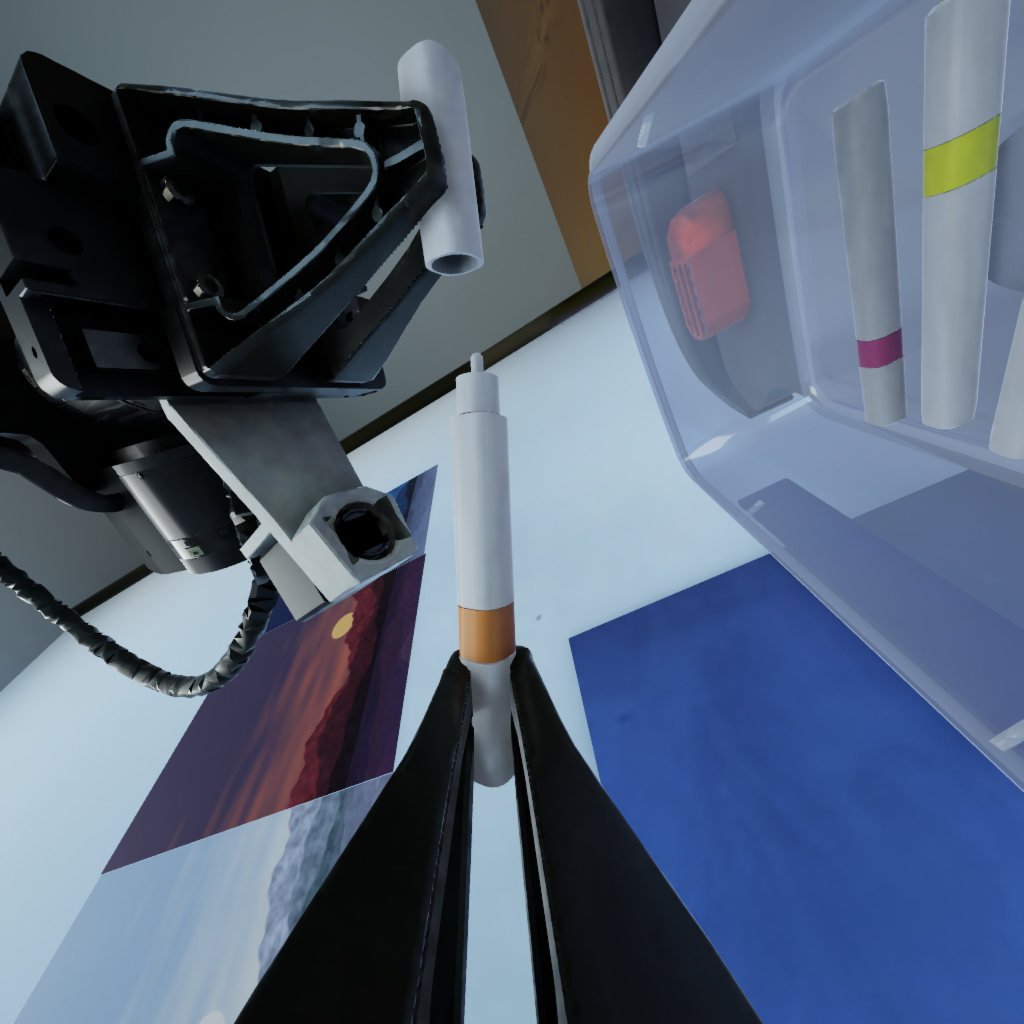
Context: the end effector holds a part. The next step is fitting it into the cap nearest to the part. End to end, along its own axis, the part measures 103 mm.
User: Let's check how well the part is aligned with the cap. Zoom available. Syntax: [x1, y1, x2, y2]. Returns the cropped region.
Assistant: [310, 110, 750, 550]
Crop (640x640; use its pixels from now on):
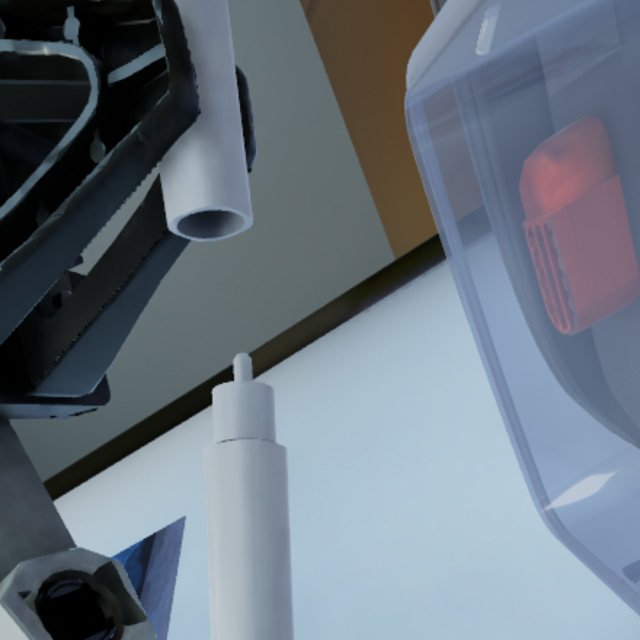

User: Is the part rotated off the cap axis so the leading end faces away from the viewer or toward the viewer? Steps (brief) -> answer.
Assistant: If it were straight, the part would be seen about 81° from end-on
It's seen about 68° from end-on
Its back end leans 81 - 68 = 13° toward the viewer, so its leading end points away from the viewer
So: away

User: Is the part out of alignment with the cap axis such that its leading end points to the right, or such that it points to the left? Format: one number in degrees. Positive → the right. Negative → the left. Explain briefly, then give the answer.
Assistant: Leading end at (242,353)
30 mm back along its center line: (249,535)
If it were straight, that would be at (265,532)
The difference has a component of 15.8 px to the left
At about 5.8 px/mm, that's 15.8 / 5.8 = 2.7 mm
Its back end leans asin(2.7 / 30) = 5° that way, so its leading end points to the right
So: 5

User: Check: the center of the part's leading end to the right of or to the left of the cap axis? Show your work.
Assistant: Leading end at (242,353), cap at (210,224)
Gap along the axis ≈ 20.5 mm
Pushed straight in, it lands at (224,211)
Its miss has a component of 14.8 px to the right
Scale that way ≈ 6.31 px/mm
Offset = 14.8 / 6.31 = 2.3 mm
So: right

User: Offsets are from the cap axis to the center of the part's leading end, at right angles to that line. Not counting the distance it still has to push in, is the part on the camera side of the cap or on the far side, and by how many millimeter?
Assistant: On the camera side, 4.5 mm.

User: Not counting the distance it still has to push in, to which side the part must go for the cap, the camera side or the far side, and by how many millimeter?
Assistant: To the far side, 4.5 mm.

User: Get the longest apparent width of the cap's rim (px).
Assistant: 68

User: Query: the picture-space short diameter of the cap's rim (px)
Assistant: 28

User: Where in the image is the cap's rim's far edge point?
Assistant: (213,238)

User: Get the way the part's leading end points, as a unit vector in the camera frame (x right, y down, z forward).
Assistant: [-0.04, -1.00, -0.03]
